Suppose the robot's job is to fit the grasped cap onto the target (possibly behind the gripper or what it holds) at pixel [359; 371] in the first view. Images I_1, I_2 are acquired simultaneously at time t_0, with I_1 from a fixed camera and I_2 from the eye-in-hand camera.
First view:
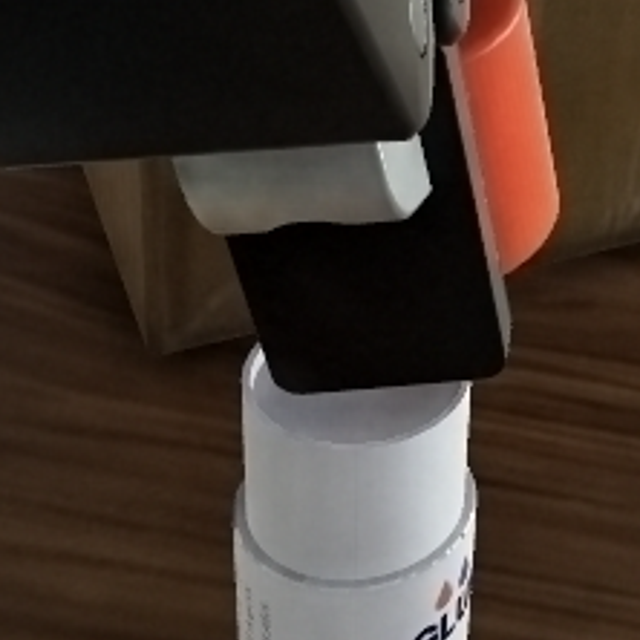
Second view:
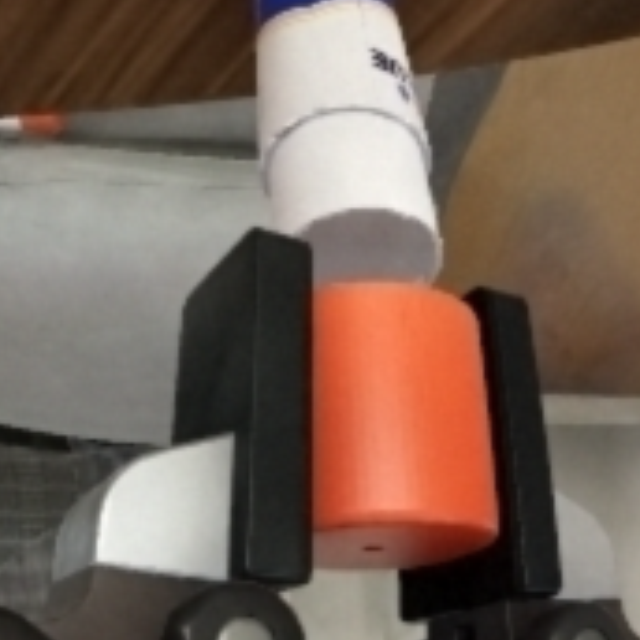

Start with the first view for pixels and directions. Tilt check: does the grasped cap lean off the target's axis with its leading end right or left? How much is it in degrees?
11° right

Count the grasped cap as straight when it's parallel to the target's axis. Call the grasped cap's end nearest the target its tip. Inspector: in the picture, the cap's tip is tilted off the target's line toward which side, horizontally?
Right

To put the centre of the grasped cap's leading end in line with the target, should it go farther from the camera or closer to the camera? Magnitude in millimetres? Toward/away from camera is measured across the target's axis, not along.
4.1 mm closer
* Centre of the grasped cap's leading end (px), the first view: x=428, y=218
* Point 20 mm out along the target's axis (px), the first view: x=361, y=219
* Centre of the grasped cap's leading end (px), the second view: x=363, y=334
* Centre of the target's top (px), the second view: x=359, y=266
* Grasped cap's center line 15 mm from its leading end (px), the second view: x=369, y=455
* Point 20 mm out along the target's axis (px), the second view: x=375, y=388
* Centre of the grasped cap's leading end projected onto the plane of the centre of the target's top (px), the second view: x=350, y=229
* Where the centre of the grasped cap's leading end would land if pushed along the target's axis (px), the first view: x=423, y=345
